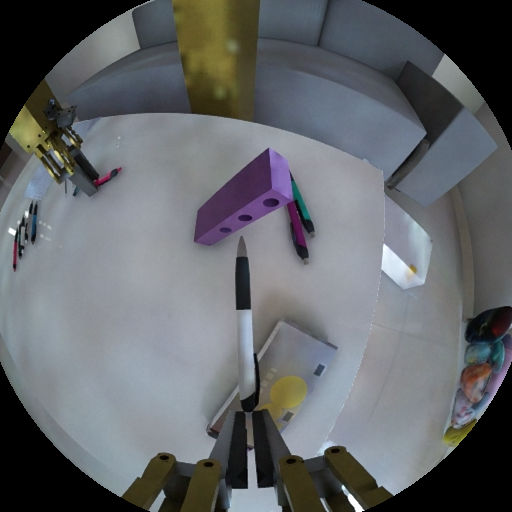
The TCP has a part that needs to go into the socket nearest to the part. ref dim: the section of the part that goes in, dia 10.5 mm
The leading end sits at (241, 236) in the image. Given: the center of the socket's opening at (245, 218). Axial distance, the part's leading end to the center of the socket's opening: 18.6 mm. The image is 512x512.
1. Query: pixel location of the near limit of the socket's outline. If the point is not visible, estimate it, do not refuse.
(245, 214)
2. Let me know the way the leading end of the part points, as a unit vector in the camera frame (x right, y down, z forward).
[-0.04, -0.95, 0.30]
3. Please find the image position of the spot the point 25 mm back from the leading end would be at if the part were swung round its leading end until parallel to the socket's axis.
(241, 268)
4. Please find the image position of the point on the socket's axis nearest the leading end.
(244, 238)
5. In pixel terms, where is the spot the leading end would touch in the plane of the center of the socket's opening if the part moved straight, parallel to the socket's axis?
(242, 215)
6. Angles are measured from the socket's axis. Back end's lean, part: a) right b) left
a
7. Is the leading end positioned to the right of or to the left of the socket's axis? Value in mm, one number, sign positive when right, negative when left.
-3
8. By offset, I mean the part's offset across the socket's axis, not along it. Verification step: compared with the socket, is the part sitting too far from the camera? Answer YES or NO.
NO
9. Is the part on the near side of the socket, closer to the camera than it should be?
Yes
